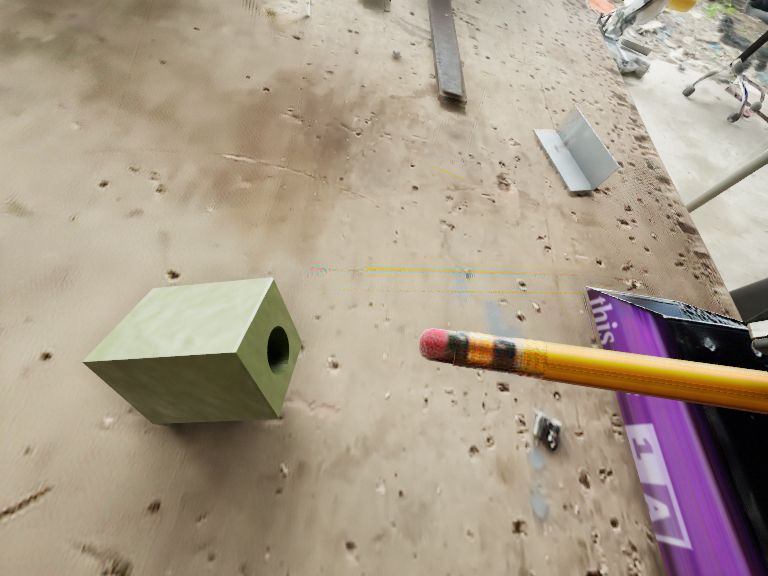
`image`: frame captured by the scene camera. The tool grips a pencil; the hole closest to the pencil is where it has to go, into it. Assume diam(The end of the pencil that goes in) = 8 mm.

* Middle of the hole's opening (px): (279, 350)
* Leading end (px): (419, 342)
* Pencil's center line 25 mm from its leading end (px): (536, 359)
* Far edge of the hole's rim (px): (289, 349)
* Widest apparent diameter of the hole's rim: 49 px
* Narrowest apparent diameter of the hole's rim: 22 px
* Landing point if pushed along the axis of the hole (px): (278, 351)
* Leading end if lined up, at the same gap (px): (419, 341)
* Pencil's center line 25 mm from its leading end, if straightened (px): (534, 335)
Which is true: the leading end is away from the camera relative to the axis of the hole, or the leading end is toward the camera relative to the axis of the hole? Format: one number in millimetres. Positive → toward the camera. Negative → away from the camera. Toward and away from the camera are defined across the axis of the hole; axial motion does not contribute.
0.4
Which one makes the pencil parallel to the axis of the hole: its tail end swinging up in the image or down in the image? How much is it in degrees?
Up, 12°
